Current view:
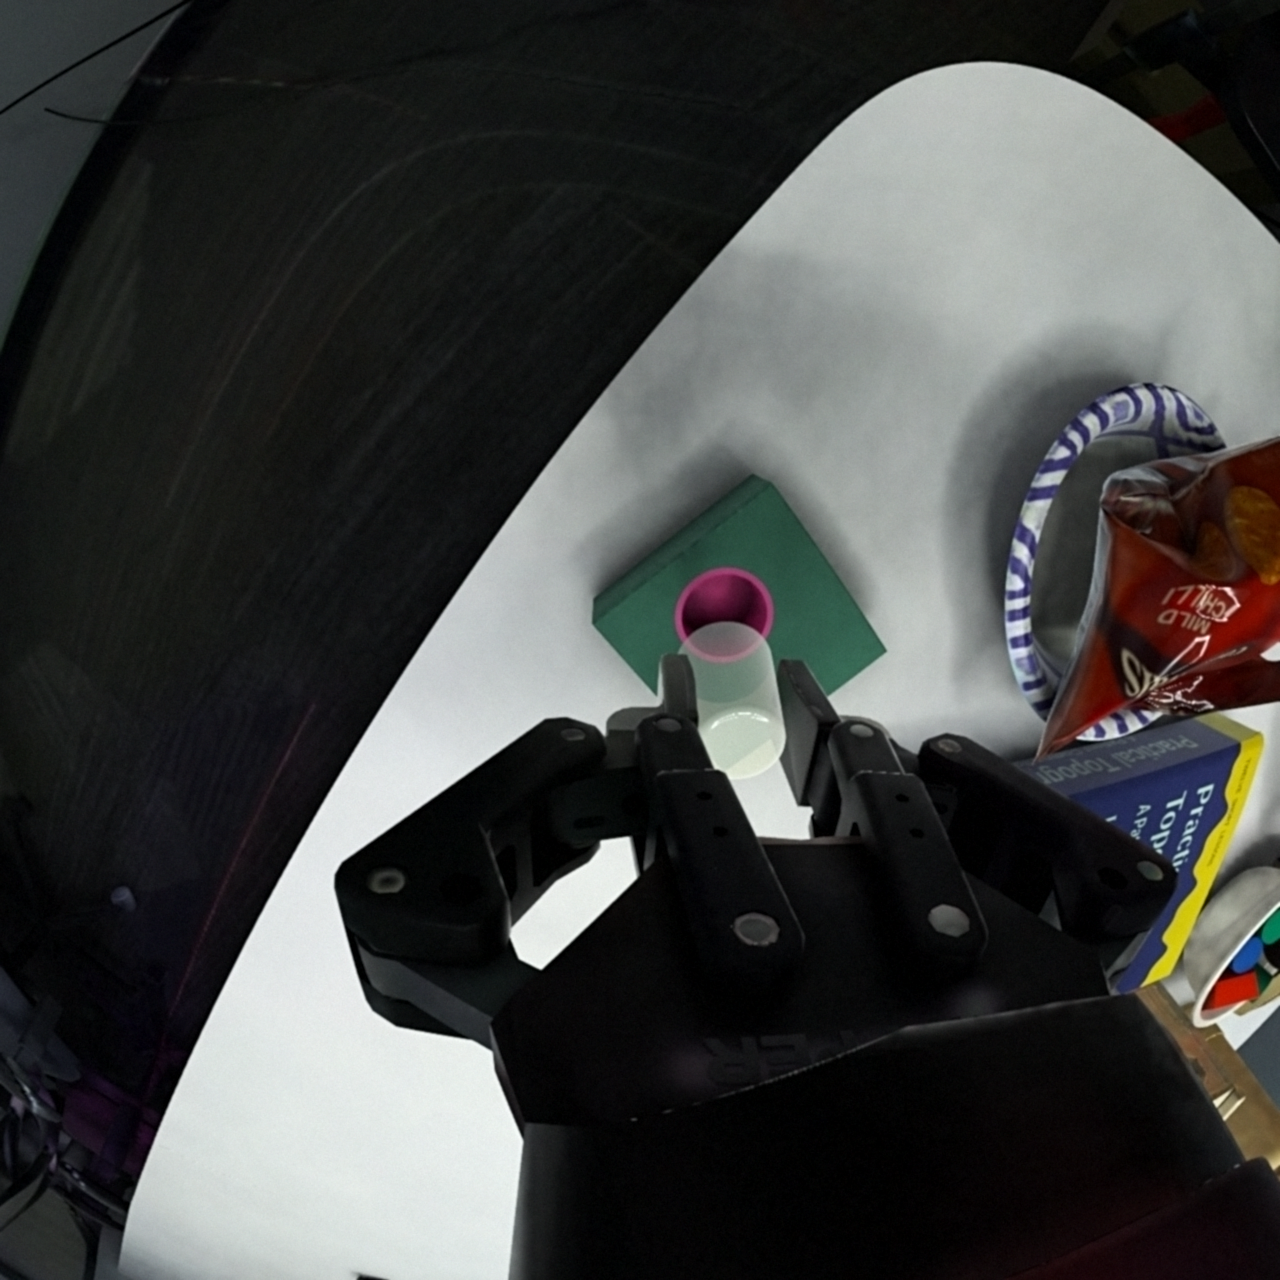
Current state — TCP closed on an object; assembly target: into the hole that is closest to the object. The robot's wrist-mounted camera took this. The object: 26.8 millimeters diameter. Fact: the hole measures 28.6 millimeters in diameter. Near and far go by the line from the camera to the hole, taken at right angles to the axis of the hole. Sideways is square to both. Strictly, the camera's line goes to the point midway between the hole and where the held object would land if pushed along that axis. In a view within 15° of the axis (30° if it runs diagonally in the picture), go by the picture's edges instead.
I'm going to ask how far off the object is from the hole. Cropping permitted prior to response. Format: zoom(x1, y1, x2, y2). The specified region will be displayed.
zoom(500, 470, 810, 780)
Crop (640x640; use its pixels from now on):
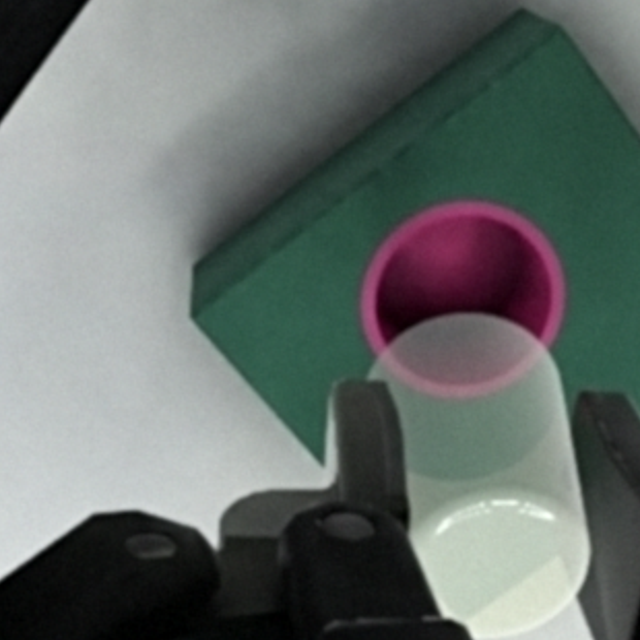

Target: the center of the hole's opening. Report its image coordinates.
(464, 302)

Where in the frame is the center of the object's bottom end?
(461, 400)

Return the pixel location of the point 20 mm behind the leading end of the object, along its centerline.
(479, 489)

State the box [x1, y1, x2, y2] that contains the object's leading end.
[362, 313, 560, 480]

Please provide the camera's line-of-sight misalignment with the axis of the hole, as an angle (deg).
20.9

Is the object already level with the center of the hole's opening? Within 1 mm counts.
no

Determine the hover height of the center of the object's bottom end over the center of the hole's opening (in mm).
36

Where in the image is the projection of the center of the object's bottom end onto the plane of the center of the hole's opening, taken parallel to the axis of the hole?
(423, 314)

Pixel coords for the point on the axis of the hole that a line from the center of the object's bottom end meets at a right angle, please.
(510, 386)

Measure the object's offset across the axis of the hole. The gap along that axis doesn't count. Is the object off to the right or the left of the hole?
It's off to the left.

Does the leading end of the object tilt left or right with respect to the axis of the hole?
right

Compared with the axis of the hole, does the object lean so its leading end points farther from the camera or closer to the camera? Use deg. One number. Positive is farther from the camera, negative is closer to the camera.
-8.0

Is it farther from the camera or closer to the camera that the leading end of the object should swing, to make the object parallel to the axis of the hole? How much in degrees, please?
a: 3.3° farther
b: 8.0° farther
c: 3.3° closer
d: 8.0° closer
b

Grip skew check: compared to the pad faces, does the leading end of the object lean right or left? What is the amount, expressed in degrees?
0.2° right
